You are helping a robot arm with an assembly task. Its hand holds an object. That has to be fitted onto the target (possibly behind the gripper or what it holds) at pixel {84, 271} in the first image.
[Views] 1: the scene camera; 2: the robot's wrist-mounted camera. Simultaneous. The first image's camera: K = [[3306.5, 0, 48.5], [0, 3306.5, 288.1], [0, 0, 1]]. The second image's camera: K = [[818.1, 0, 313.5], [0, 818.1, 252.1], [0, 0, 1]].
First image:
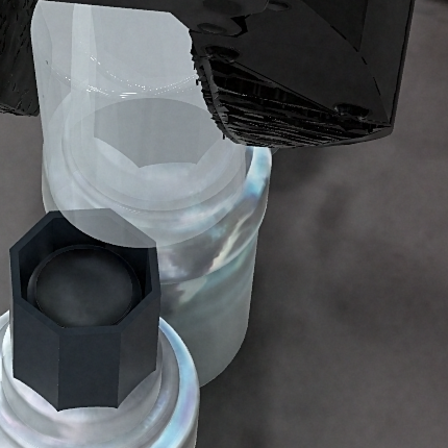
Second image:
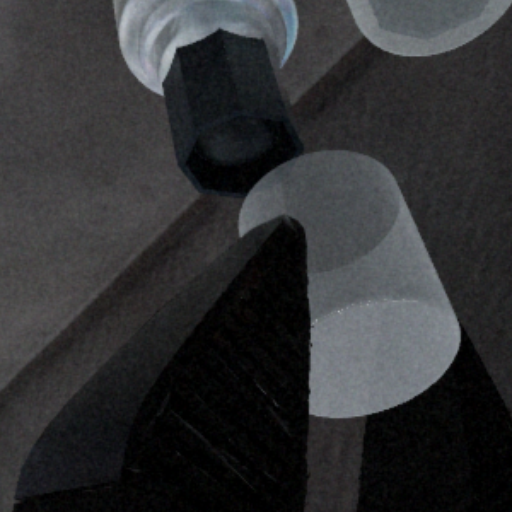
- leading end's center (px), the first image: (146, 171)
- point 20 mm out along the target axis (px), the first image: (87, 203)
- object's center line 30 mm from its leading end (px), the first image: (135, 42)
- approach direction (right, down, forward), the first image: [-0.01, 0.53, 0.85]
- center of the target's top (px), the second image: (242, 156)
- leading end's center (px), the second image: (320, 216)
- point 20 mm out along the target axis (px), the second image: (261, 233)
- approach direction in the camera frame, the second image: [-0.23, -0.79, 0.57]
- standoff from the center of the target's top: 19 mm
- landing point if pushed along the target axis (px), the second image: (297, 143)
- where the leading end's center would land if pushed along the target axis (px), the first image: (143, 237)

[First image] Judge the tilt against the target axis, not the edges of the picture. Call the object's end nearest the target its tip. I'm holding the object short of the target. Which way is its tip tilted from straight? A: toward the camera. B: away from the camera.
A

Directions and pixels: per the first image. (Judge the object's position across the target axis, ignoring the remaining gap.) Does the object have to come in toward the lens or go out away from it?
in

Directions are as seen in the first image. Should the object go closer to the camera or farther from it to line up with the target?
Closer

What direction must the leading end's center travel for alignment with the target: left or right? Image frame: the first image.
left

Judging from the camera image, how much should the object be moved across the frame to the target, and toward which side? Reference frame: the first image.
9 mm toward the left

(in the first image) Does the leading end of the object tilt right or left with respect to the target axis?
right

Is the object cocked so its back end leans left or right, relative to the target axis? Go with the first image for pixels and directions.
left
